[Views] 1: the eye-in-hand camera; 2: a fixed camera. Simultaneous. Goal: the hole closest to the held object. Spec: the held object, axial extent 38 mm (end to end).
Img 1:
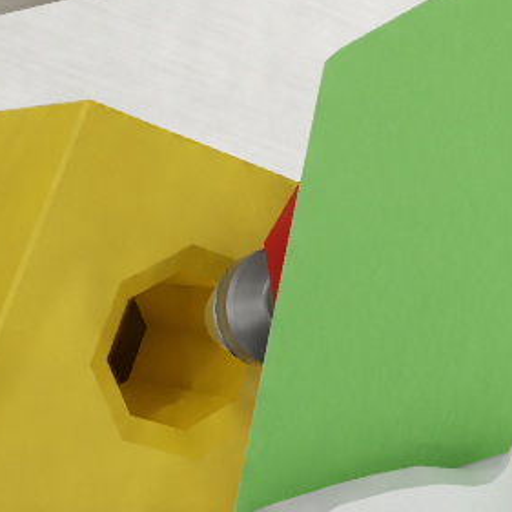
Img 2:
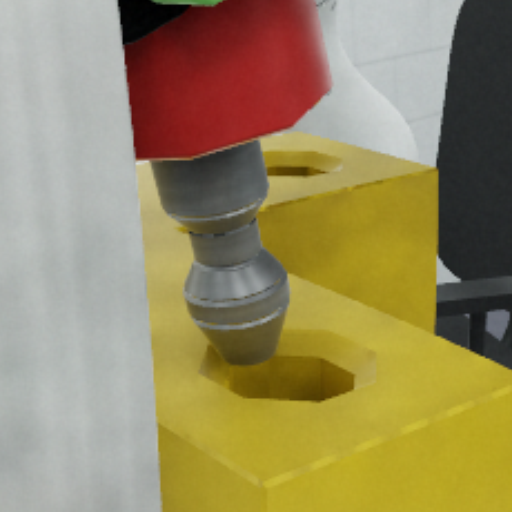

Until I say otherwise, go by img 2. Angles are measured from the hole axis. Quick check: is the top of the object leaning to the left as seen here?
Yes.
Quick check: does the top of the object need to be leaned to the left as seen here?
No.
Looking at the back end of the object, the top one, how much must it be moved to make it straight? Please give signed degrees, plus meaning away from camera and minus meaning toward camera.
+5.4°
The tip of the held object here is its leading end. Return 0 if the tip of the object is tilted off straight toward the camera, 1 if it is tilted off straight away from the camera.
1
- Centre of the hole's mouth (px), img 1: (194, 351)
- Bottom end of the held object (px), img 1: (230, 316)
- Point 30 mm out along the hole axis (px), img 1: (470, 390)
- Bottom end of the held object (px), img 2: (250, 355)
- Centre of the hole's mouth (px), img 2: (289, 362)
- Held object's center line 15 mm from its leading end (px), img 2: (203, 146)
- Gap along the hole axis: 1 mm
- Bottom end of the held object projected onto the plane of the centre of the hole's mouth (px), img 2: (250, 366)
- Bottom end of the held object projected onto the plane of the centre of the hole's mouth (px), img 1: (223, 315)
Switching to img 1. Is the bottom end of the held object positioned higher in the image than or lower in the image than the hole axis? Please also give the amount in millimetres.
2 mm higher
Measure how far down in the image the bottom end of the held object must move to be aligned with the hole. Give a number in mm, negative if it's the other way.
2
